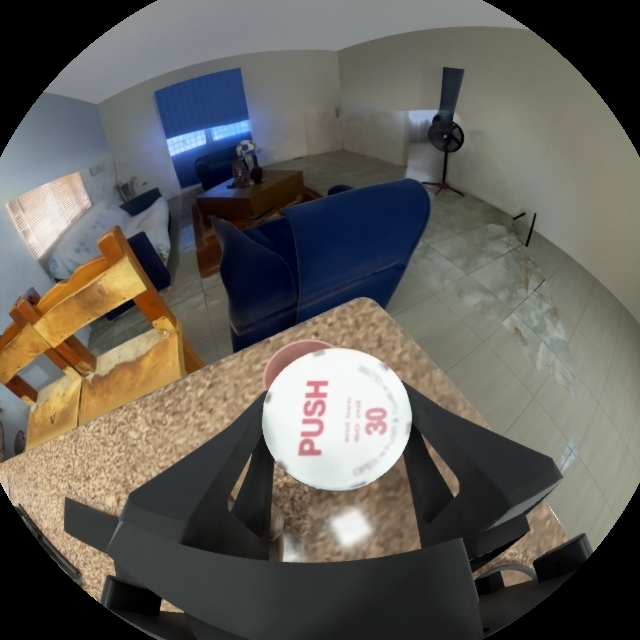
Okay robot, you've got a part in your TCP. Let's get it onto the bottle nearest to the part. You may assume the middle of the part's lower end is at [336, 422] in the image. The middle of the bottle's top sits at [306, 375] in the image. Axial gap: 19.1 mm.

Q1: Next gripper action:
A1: Swing the part's top 4.3° away from the viewer, pivoting on its lower end. Move the part 9.5 mm to the left and 36.3 mm away from the viewer. Then push it straight on.

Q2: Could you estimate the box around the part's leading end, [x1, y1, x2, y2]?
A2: [267, 360, 406, 491]

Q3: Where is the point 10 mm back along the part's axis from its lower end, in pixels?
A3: [336, 416]

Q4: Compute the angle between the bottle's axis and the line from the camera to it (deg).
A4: 29.5°

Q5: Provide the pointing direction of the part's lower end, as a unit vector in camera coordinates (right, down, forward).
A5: [0.07, 0.60, 0.80]

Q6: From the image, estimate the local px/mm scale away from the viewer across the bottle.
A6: 1.6

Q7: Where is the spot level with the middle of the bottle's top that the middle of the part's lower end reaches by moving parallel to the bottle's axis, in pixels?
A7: [337, 433]
